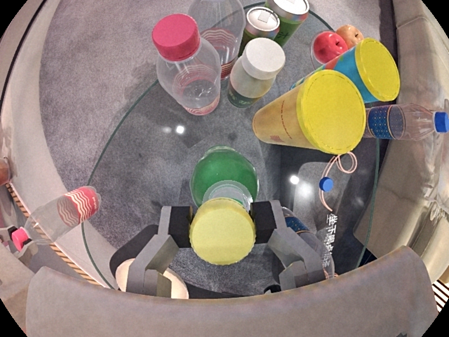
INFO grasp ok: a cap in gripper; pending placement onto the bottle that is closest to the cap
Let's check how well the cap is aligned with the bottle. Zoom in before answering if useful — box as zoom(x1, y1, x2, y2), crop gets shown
zoom(150, 160, 260, 270)
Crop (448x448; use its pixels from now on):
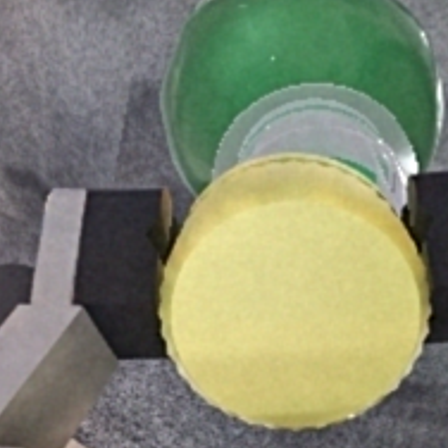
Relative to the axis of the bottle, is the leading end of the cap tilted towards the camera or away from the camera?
Away
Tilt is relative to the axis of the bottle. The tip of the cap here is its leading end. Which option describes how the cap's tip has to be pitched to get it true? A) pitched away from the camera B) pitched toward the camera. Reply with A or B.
B
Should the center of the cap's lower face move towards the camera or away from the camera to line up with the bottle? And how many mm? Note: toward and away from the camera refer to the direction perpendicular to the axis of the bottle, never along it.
Towards, 2.7 mm
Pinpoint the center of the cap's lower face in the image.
[292, 266]
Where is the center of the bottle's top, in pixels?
[322, 230]
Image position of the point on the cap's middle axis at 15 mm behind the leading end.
[294, 307]
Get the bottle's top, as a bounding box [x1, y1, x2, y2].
[230, 142, 413, 308]
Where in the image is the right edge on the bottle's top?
[414, 218]
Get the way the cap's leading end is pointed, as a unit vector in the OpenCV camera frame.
[-0.03, 0.00, 1.00]
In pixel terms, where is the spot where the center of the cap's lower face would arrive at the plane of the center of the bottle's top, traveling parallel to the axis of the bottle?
[291, 251]
